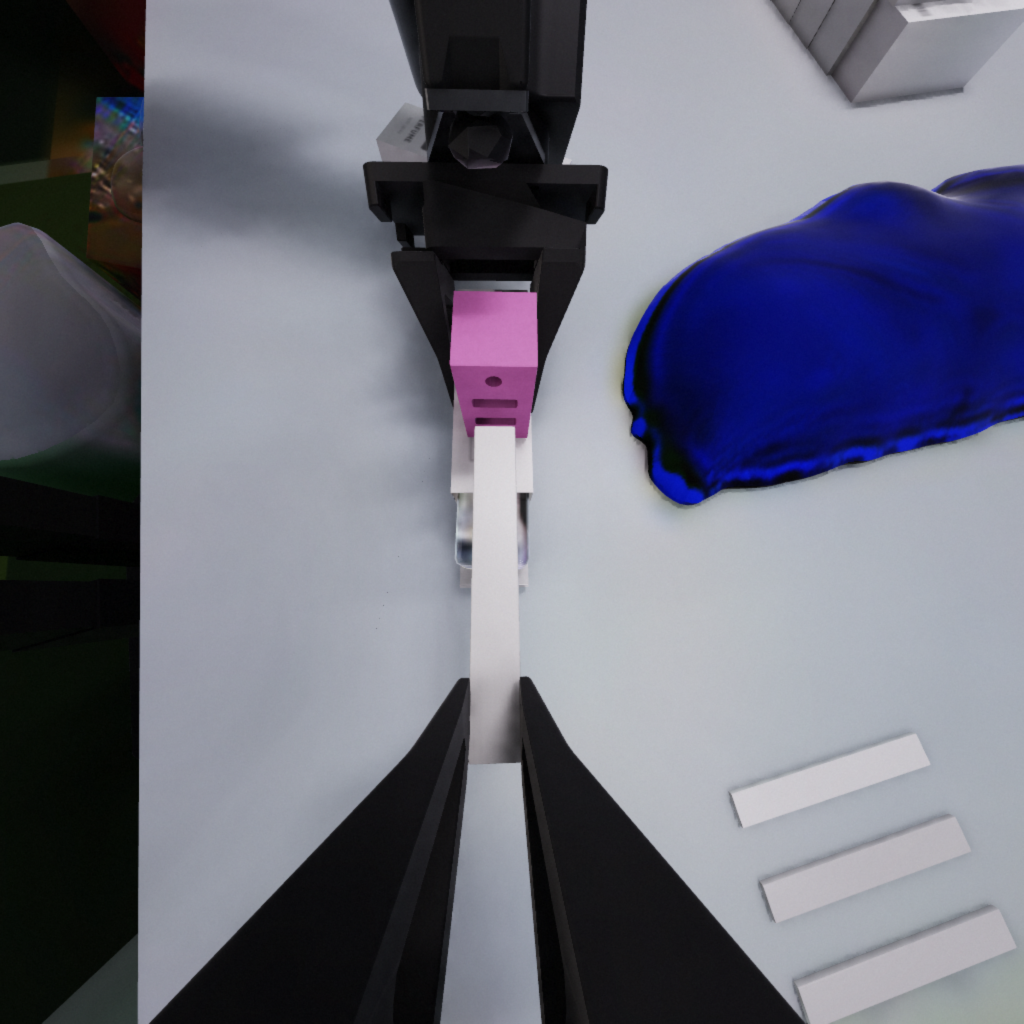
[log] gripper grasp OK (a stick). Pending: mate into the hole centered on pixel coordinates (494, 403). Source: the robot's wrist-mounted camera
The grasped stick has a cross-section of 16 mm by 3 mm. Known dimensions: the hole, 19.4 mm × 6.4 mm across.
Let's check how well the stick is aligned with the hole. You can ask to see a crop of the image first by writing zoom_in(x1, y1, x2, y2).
zoom_in(380, 360, 640, 620)
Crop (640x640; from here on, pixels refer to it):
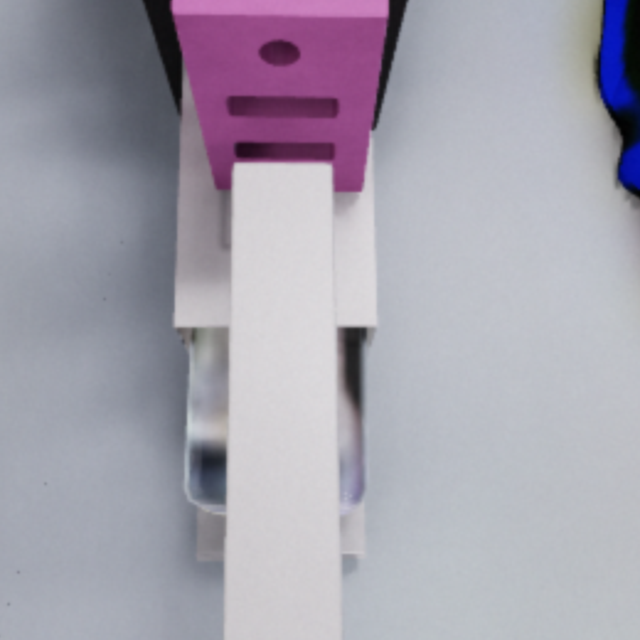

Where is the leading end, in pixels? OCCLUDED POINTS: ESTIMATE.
x=282, y=167

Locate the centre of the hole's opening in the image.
x=282, y=107

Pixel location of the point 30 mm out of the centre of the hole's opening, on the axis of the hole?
x=279, y=271

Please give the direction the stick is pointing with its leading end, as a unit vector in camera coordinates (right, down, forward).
[-0.02, -0.96, 0.30]

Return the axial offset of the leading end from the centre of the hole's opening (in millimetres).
14.2

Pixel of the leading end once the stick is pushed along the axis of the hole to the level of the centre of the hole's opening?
x=284, y=88

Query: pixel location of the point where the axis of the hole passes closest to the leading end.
x=281, y=183

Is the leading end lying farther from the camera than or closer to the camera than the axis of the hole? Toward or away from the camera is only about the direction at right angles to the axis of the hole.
Closer

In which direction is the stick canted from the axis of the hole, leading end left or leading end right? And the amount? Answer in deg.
1° left

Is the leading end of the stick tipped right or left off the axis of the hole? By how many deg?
1° left

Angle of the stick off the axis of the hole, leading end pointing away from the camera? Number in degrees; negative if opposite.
4

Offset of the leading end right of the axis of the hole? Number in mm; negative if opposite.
0.2

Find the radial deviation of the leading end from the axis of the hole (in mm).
5.6
